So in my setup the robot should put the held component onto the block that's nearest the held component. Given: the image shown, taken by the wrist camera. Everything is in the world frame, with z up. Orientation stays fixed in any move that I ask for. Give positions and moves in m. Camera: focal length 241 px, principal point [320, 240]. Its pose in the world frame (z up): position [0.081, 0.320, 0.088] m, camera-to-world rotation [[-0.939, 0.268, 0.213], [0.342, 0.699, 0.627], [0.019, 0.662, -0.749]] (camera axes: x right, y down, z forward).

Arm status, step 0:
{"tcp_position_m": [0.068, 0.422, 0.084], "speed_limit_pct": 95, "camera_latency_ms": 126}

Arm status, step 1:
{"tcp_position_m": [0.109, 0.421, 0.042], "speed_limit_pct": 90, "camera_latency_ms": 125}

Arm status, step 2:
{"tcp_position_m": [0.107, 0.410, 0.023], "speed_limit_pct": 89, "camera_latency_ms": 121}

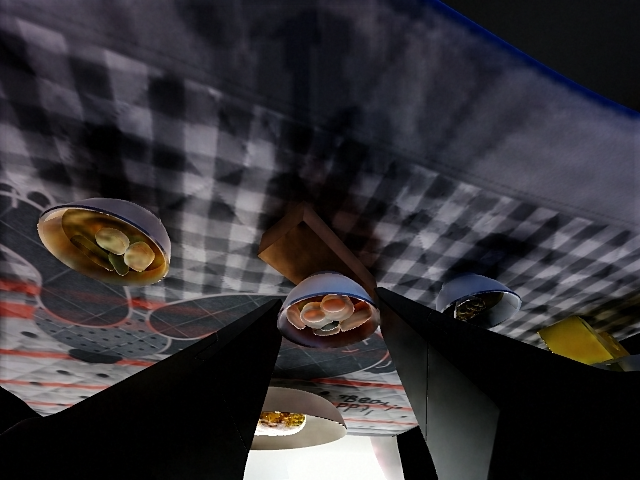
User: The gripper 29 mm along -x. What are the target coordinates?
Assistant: [0.078, 0.410, 0.023]
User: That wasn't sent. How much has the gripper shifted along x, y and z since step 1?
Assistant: [-0.002, -0.011, -0.019]
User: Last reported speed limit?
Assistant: 89%
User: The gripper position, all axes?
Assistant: [0.107, 0.410, 0.023]
